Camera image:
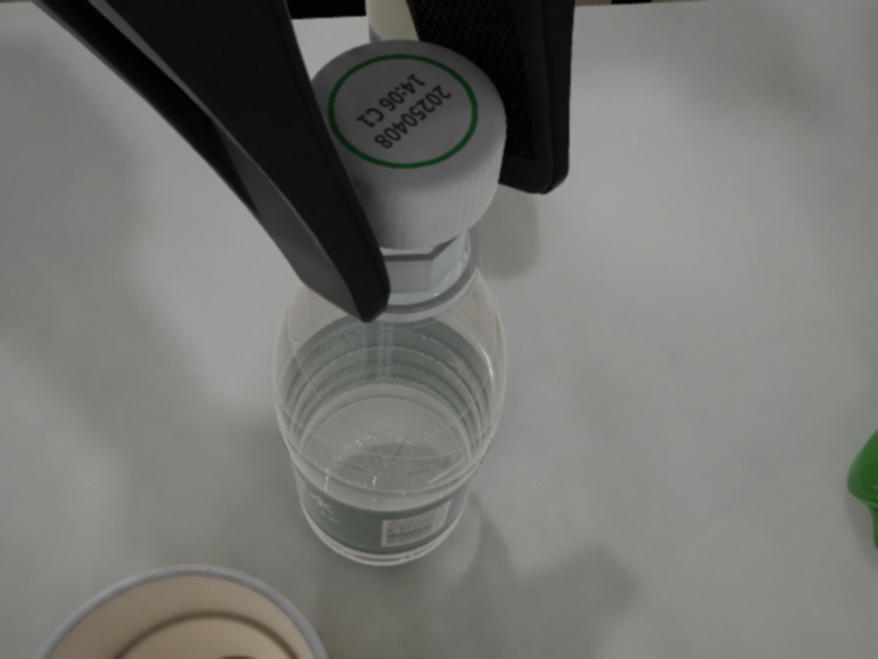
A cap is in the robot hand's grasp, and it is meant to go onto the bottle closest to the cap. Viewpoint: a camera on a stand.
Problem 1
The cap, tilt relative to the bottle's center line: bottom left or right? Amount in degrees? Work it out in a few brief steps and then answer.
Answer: Bottom at (401, 171)
10 mm back along its center line: (402, 128)
If it were straight, that would be at (404, 128)
The difference has a component of 1.3 px left
At about 6.62 px/mm, that's 1.3 / 6.62 = 0.2 mm
Its back end leans asin(0.2 / 10) = 1° that way, so its bottom points right
=> right, 1 degree
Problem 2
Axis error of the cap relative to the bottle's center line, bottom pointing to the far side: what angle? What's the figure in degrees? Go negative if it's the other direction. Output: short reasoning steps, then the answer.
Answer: If it were straight, the cap would be seen about 39° from end-on
It's seen about 39° from end-on
Its back end leans 39 - 39 = 0°
=> 0
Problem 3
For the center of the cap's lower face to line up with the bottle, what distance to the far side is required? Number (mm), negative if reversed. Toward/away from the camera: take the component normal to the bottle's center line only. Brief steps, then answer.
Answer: Bottom at (401, 171), bottle at (400, 202)
Gap along the axis ≈ 13.2 mm
Pushed straight on, it lands at (399, 218)
Its miss has a component of 16.3 px to the near side
Scale that way ≈ 4.59 px/mm
Offset = 16.3 / 4.59 = 3.6 mm
=> 3.6
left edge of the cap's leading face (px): (305, 165)
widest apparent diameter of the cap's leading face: 192 px
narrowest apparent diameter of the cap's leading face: 152 px
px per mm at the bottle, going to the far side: 4.5
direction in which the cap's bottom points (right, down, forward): [-0.06, 0.47, 0.88]
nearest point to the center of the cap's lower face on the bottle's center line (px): (403, 154)
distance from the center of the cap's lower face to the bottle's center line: 3.6 mm
